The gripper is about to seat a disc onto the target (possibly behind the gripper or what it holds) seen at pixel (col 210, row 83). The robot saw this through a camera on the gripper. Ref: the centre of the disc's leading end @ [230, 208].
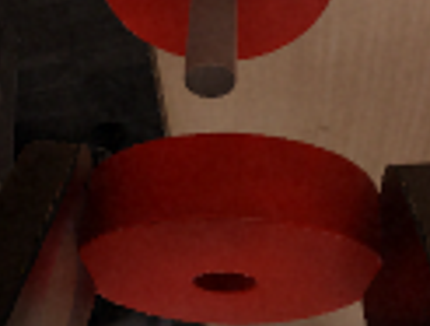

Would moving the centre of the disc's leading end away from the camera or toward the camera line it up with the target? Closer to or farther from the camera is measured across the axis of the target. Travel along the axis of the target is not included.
Toward

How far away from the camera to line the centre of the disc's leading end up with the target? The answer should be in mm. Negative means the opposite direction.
-8.7

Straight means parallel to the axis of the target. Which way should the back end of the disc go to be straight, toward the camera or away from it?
Toward the camera, by 6°.

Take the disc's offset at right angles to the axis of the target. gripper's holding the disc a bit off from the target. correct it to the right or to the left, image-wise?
to the left

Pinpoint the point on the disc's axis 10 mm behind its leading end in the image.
[228, 282]

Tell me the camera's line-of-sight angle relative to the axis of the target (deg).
48°

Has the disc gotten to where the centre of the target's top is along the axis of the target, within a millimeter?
No

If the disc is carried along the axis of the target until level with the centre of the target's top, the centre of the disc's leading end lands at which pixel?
[231, 125]
